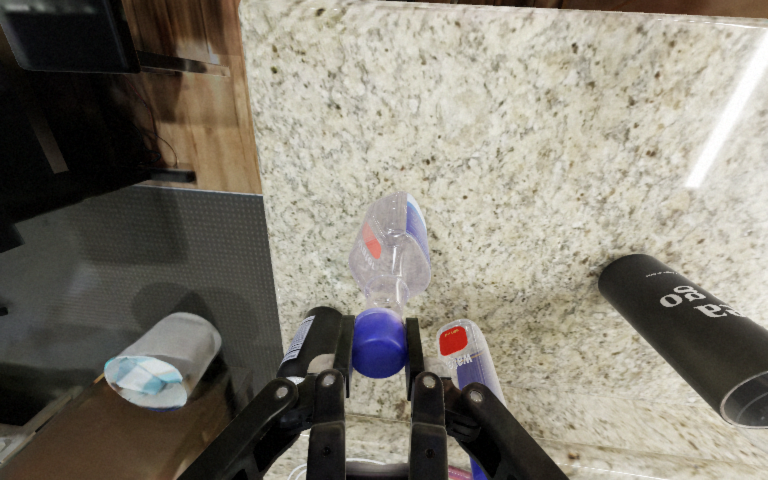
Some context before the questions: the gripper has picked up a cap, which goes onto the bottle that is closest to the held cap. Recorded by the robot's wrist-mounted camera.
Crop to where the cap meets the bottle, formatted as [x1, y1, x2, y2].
[320, 250, 440, 370]
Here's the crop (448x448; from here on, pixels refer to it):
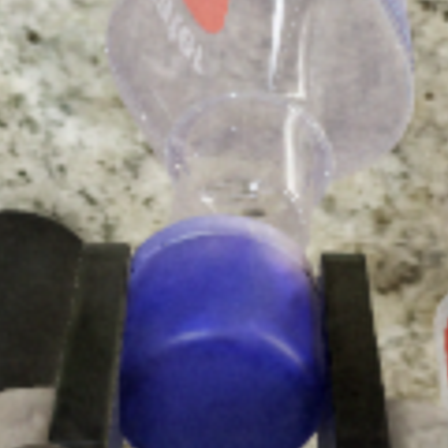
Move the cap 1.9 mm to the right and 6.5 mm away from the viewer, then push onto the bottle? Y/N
No. Tilt the cap's back end 5° to the left, pivoting on its leading end. Then make that move, and slide it straight on.
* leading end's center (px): (219, 293)
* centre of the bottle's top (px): (239, 227)
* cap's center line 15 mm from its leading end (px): (218, 366)
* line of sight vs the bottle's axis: 40°
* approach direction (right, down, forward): [0.08, -0.43, 0.90]
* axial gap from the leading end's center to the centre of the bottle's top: 23.6 mm
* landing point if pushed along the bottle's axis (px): (233, 197)
